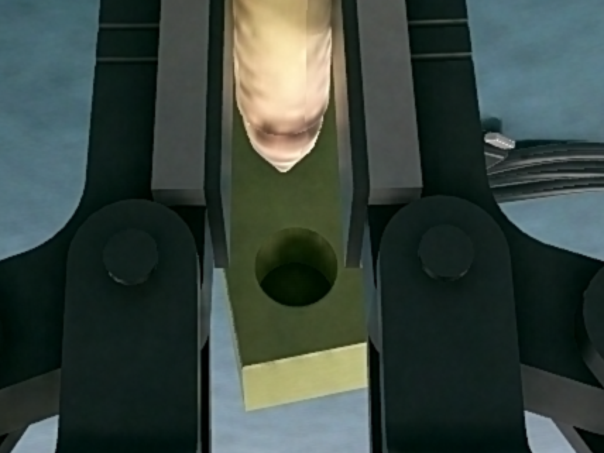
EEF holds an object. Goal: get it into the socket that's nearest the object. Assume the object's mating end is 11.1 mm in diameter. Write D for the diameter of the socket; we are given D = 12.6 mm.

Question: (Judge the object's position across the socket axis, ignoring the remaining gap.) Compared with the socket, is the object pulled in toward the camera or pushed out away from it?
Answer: Pushed out
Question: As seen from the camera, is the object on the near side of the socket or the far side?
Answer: far
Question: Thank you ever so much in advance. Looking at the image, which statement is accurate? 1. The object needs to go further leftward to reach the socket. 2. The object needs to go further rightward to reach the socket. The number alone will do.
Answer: 2
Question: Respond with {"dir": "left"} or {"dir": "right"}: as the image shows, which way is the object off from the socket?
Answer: {"dir": "left"}
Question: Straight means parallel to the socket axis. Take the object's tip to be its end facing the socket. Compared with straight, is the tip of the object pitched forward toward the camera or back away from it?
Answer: The tip is pitched forward toward the camera.
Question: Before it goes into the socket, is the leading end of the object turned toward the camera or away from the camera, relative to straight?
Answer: toward
